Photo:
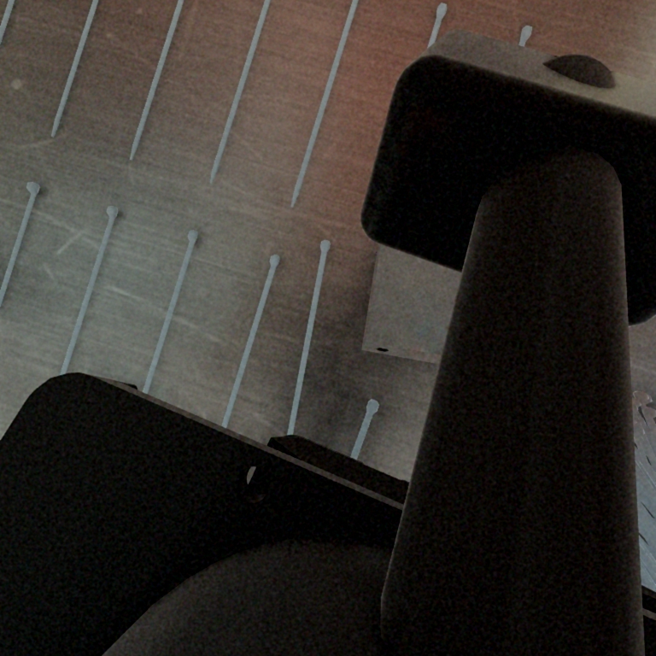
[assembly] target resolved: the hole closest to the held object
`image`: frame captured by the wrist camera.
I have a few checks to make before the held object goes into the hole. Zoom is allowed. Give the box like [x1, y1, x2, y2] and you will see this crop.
[240, 330, 440, 530]
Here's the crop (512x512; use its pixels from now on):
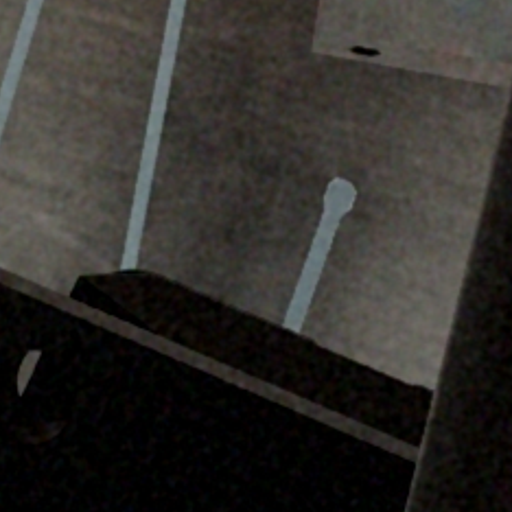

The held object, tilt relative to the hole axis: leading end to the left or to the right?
Right

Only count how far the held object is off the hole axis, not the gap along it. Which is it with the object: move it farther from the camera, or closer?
Move it closer to the camera, 5.9 mm.

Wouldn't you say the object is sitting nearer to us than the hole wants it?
No

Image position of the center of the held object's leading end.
(345, 180)

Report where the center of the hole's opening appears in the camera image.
(364, 51)

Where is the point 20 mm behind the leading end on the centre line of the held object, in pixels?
(301, 303)

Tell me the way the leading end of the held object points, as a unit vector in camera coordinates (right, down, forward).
[0.37, -0.91, 0.21]

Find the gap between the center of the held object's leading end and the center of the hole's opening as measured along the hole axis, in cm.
1.99 cm

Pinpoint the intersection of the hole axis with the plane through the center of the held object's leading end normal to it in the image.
(347, 176)

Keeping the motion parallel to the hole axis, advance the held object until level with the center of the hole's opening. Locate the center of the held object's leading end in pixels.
(362, 60)
